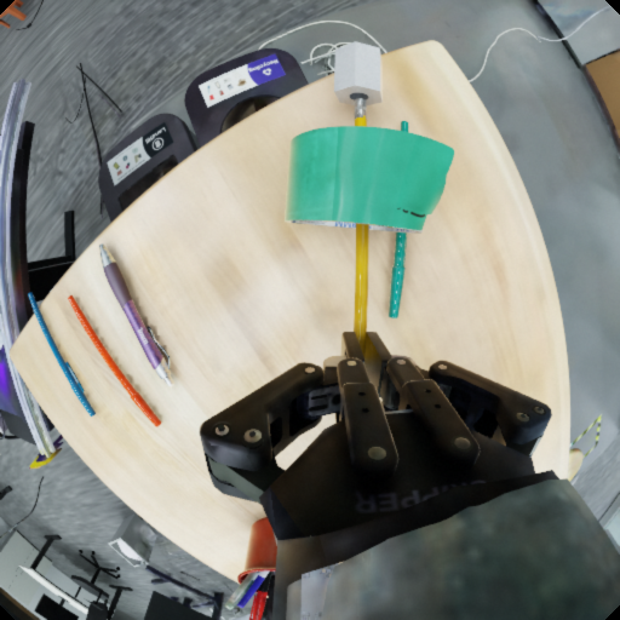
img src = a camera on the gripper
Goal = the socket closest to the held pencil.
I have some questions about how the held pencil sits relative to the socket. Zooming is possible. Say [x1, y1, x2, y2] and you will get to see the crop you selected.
[270, 20, 400, 150]
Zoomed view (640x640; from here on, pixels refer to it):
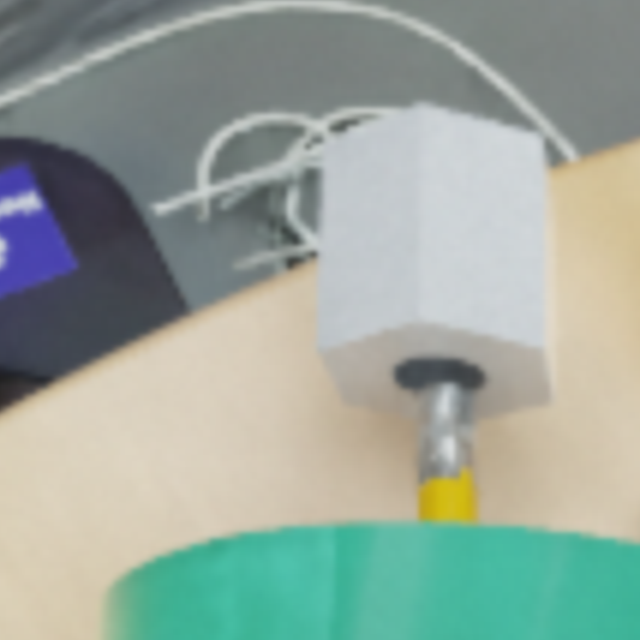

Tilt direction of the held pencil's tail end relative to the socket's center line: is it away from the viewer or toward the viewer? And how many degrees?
Unclear from this view: probably between 12° toward and 16° away. A closer look or another angle would help.

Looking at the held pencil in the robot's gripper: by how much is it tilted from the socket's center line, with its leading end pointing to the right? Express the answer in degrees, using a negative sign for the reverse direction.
-3

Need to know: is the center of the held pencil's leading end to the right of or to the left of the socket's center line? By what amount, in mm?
Right, 0.7 mm

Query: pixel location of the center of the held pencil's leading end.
(444, 398)

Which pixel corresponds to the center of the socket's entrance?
(439, 376)

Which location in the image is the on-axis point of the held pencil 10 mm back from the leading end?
(447, 460)

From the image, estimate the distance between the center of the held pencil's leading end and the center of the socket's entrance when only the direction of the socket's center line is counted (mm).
3.6 mm

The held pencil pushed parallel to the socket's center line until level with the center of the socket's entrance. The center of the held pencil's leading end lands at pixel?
(444, 375)
